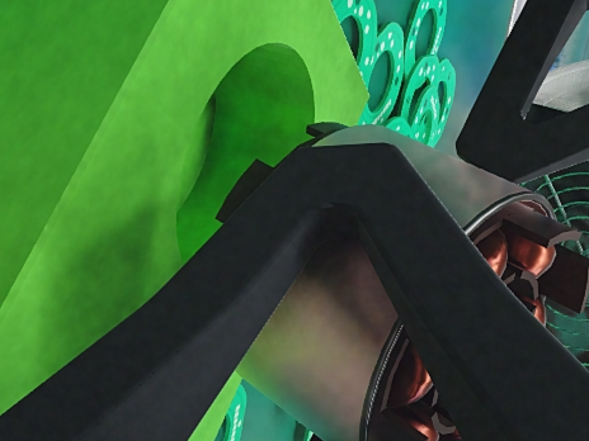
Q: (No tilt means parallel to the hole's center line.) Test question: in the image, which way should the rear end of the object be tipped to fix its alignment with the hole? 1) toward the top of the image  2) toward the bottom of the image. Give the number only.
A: 1

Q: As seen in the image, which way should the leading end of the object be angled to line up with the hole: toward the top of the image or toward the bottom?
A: bottom

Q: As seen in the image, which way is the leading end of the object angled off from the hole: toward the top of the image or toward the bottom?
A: top

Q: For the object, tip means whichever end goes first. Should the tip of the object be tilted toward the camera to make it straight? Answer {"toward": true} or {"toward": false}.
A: {"toward": true}

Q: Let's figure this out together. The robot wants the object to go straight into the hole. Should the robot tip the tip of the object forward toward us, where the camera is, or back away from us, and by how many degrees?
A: Forward toward us, 12 degrees.

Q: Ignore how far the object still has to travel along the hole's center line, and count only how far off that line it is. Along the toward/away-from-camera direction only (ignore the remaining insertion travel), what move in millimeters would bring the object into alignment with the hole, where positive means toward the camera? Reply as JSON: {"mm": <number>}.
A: {"mm": -11}

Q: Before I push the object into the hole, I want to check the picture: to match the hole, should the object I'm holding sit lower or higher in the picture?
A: higher
